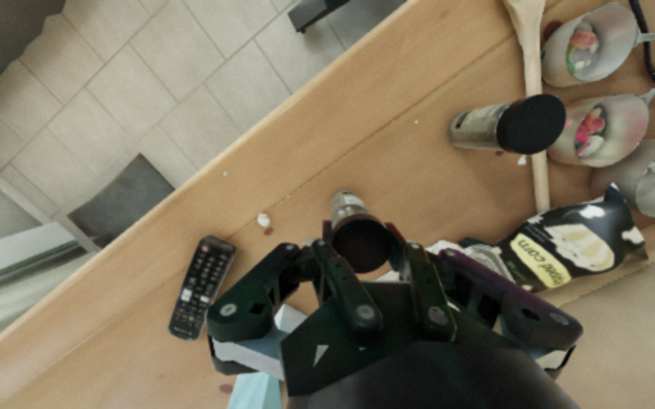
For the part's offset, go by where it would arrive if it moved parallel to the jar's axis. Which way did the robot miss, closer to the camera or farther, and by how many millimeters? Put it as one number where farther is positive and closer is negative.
-5.9 mm

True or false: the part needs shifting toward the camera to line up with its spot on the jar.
False

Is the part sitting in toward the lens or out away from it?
in

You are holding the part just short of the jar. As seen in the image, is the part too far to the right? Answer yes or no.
Yes

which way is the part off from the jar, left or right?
right

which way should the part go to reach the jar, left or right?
left
